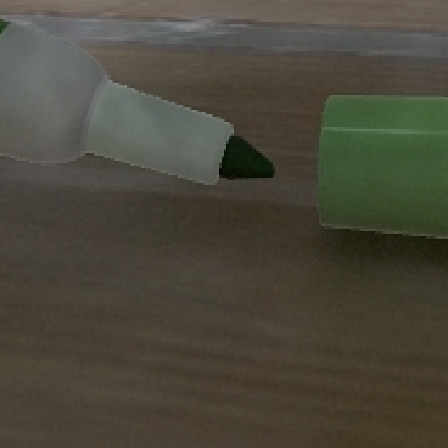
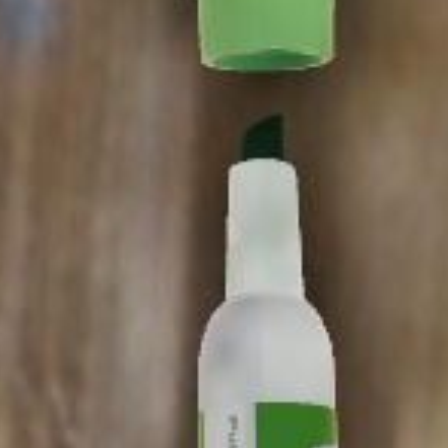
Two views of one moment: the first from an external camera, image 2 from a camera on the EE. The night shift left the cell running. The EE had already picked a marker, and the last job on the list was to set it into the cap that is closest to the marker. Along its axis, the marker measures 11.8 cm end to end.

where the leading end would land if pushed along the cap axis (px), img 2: (267, 63)
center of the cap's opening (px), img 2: (267, 61)
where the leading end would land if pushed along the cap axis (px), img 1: (326, 174)
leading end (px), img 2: (268, 115)
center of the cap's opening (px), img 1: (326, 161)
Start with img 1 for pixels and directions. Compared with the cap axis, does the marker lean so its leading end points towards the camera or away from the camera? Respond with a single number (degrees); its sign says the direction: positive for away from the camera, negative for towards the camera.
4
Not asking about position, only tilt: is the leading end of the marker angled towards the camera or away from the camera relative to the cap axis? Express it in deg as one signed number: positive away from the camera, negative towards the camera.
4
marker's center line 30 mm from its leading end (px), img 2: (273, 359)
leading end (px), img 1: (275, 172)
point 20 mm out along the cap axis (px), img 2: (271, 232)
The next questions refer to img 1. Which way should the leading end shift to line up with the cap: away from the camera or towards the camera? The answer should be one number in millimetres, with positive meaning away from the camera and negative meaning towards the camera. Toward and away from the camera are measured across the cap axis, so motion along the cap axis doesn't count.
-0.5
